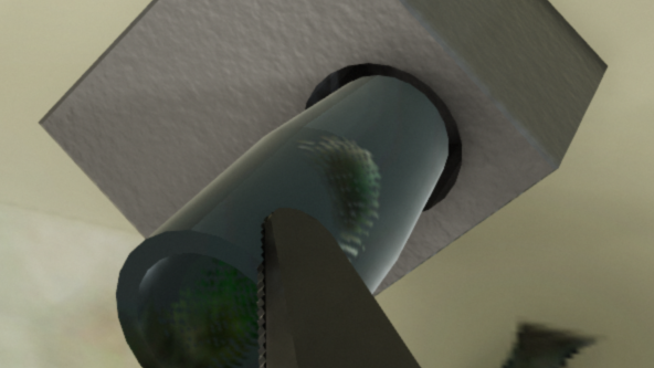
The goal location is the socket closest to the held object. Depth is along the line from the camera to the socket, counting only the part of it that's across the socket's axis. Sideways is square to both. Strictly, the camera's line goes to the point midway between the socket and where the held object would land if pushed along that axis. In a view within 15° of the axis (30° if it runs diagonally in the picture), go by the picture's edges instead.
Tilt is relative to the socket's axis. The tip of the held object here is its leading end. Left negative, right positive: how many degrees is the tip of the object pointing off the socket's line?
2°
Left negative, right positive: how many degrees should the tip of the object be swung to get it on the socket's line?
-2°
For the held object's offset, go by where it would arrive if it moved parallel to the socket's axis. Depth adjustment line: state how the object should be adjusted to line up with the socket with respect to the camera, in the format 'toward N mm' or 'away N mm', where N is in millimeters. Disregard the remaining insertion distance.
away 3 mm
